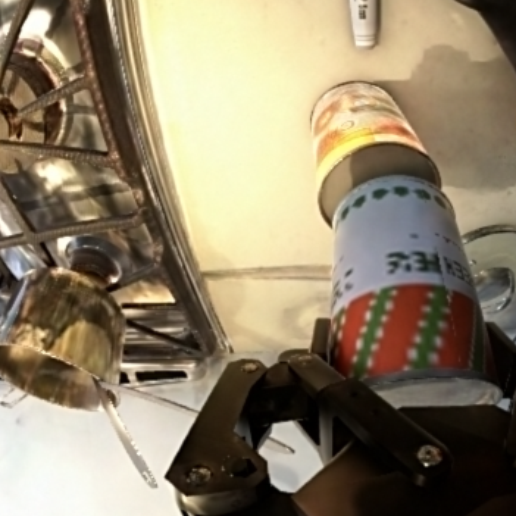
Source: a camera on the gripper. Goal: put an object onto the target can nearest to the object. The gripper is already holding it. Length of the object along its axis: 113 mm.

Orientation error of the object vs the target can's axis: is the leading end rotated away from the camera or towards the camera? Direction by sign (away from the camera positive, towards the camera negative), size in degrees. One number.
3
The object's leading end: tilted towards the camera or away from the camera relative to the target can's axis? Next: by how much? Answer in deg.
Away, 3°
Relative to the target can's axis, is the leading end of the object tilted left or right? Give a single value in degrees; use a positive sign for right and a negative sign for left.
7
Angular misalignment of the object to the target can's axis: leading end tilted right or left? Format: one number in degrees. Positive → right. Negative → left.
7
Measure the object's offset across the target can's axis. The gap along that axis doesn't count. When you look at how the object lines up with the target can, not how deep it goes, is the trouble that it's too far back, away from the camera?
Yes
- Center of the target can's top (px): [381, 198]
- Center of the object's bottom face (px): [394, 226]
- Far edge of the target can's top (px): [395, 239]
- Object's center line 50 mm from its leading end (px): [402, 291]
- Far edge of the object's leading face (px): [406, 265]
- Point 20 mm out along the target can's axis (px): [388, 220]
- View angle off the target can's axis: 40°
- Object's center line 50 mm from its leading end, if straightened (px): [415, 291]
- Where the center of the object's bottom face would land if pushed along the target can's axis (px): [391, 216]
